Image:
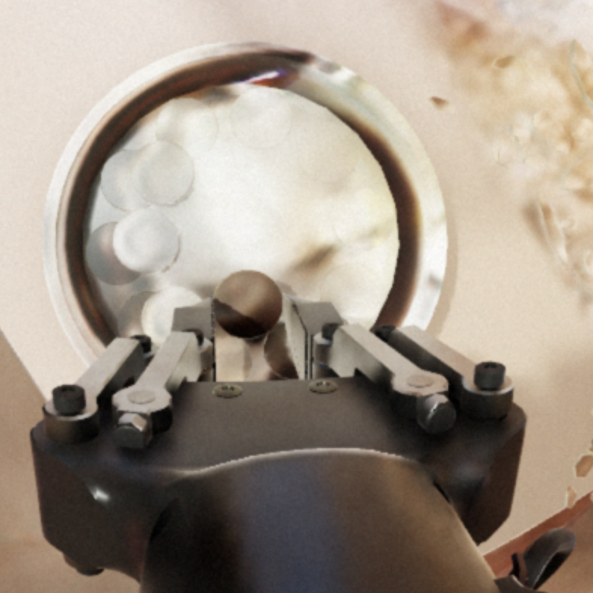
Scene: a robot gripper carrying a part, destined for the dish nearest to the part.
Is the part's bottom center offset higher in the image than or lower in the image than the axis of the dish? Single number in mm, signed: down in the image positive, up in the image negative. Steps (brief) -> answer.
Bottom at (247, 304), dish at (244, 238)
Gap along the axis ≈ 3.5 mm
Pushed straight in, it lands at (247, 303)
Its miss has a component of 65.1 px down in the image
Scale that way ≈ 2.77 px/mm
Offset = 65.1 / 2.77 = 23.5 mm
Answer: 23.5
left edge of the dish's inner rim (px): (55, 233)
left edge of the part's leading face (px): (211, 304)
